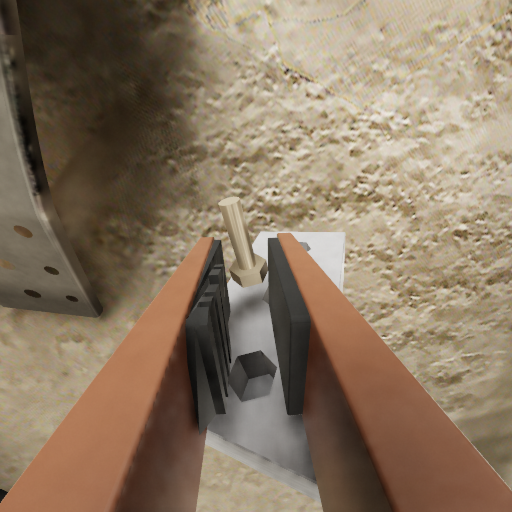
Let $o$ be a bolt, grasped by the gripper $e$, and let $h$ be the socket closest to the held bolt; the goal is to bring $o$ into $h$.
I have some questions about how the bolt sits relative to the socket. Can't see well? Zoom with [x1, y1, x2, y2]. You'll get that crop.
[190, 180, 380, 370]
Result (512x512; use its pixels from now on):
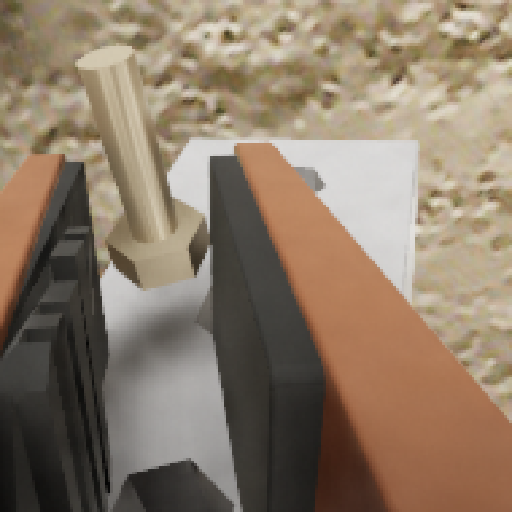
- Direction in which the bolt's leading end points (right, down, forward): [0.21, 0.80, 0.56]
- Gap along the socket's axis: 15.9 mm
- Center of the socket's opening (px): x=244, y=308
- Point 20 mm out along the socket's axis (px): x=221, y=197
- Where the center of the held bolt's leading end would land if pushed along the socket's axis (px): x=188, y=339
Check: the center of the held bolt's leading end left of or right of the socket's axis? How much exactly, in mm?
8.8 mm left
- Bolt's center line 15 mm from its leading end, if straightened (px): x=132, y=153
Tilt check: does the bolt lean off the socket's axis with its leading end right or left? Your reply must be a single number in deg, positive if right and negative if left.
0
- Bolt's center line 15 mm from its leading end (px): x=132, y=152
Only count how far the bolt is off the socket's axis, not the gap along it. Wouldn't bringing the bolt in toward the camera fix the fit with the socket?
No
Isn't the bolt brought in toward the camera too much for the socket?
Yes
